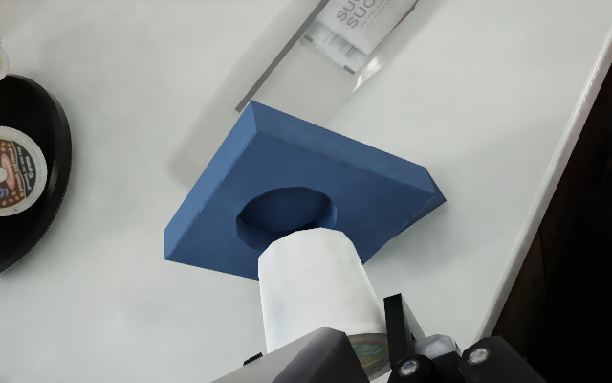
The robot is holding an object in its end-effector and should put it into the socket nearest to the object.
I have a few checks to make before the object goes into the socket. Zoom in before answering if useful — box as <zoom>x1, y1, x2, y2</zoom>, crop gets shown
<zoom>170, 160, 380, 370</zoom>
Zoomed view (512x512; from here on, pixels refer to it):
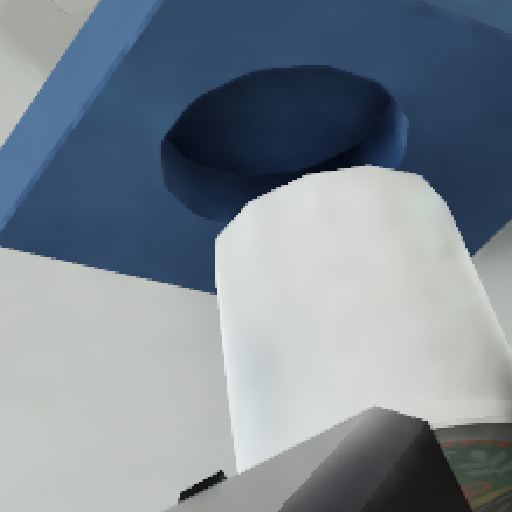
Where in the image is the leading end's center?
(329, 233)
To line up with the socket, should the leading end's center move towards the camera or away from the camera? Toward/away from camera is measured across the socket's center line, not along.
Towards
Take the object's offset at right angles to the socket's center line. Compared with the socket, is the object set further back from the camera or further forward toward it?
Further back
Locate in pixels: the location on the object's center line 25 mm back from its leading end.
(368, 376)
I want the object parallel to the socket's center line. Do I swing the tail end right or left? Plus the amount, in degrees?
Left, 3°
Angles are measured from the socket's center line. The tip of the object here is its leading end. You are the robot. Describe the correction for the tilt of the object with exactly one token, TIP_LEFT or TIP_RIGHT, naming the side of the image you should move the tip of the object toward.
TIP_RIGHT
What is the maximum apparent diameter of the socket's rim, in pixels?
252 px
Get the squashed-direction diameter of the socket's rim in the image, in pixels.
158 px
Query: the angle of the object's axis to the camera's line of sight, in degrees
59°
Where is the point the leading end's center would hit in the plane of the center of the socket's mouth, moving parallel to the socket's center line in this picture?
(316, 170)
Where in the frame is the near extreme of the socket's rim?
(267, 68)
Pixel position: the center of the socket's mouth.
(285, 152)
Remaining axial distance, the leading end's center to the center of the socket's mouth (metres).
0.0127 m
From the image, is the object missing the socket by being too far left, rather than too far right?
No
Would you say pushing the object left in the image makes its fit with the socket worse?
No
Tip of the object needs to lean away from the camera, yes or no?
Yes
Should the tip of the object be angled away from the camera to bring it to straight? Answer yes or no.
yes
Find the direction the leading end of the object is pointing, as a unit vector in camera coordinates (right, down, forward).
[-0.23, -0.77, 0.59]
